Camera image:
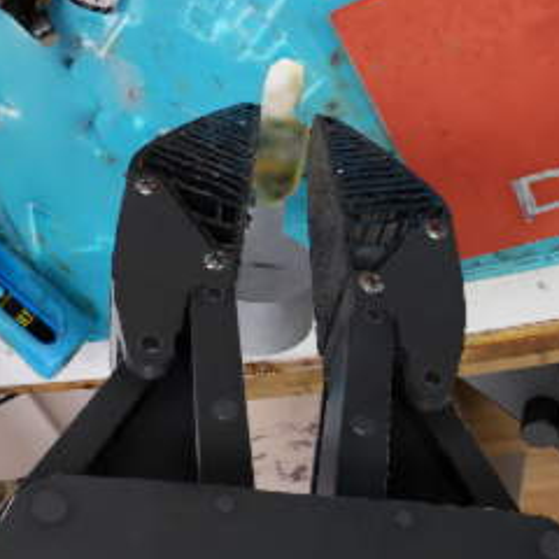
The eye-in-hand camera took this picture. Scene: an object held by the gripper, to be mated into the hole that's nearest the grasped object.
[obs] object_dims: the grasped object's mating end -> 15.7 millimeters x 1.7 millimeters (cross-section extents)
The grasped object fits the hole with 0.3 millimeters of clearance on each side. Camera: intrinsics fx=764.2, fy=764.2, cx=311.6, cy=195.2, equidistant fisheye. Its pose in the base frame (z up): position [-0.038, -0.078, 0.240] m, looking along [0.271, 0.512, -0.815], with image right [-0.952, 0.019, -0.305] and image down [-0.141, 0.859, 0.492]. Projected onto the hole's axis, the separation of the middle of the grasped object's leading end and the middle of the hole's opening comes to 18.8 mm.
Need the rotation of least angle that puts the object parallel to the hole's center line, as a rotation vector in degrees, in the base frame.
[-3, 0, 0]
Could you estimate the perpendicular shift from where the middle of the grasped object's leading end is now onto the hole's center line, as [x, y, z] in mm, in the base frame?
[1.2, -0.1, 3.9]
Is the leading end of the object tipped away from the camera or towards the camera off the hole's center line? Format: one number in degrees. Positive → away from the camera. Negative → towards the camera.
-3
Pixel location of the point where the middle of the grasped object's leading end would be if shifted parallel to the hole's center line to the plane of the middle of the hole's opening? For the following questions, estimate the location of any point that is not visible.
[268, 258]
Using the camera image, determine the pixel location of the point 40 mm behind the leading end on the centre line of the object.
[280, 76]
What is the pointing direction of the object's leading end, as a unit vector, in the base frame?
[0.10, 0.99, 0.05]
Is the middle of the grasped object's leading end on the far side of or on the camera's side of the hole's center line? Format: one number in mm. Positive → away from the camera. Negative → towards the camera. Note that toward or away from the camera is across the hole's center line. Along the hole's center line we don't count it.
3.3
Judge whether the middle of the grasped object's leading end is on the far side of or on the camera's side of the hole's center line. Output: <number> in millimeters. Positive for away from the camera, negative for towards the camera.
3.3
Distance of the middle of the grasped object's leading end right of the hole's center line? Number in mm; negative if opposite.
2.4
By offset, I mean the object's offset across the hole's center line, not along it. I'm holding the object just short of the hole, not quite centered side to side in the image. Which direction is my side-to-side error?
Rightward.
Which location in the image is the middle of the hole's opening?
[259, 265]
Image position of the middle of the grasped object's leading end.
[271, 206]
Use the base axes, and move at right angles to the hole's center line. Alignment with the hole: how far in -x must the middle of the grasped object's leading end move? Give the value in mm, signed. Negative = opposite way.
-1.2
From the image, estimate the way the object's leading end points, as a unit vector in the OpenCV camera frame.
[-0.09, 0.86, 0.50]
